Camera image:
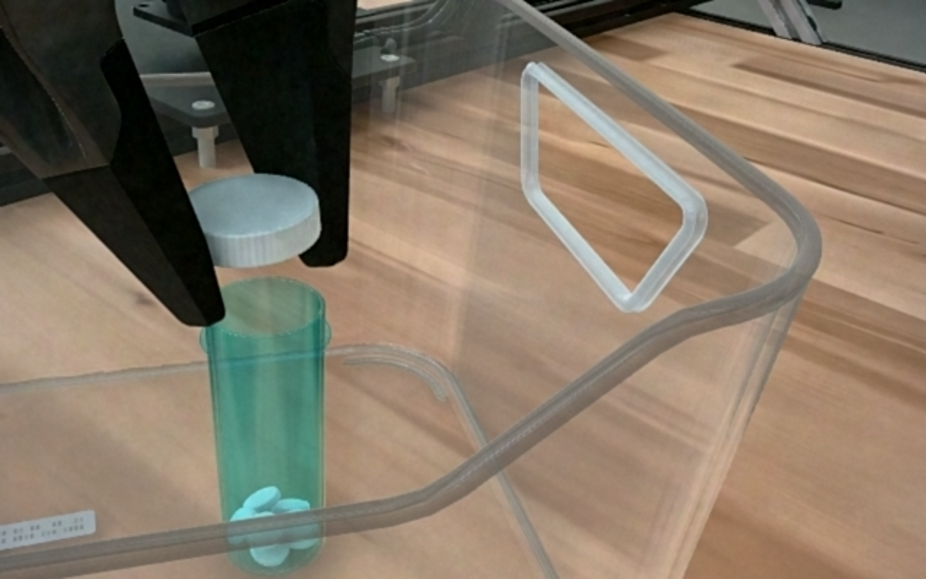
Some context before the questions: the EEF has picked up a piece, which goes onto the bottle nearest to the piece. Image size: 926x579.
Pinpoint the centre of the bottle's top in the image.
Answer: [265, 305]
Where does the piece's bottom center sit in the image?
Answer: [249, 234]
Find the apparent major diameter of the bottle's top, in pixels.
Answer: 122
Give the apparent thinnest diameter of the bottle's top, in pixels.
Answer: 61
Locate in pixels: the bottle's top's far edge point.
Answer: [263, 275]
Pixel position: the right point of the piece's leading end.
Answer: [320, 228]
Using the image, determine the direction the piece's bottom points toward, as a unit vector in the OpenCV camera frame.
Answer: [-0.01, 0.86, 0.52]
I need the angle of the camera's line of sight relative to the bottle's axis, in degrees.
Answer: 59
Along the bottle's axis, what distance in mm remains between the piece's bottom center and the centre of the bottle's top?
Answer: 12.9 mm
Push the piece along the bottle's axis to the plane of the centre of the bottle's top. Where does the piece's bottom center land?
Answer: [252, 294]
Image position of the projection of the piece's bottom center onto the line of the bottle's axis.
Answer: [262, 244]
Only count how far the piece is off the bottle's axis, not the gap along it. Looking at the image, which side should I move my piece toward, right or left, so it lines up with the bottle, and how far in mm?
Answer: Right, 2.2 mm
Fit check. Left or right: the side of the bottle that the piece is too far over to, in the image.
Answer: Left
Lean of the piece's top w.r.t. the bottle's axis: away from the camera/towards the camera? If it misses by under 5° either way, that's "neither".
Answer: neither
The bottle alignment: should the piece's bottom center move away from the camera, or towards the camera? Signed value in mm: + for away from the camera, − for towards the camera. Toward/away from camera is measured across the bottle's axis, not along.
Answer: -4.4
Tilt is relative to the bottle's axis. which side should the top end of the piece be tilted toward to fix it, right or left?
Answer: right
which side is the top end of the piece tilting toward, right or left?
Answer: left
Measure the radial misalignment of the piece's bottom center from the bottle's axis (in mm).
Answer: 4.9
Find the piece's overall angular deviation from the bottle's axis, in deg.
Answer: 4
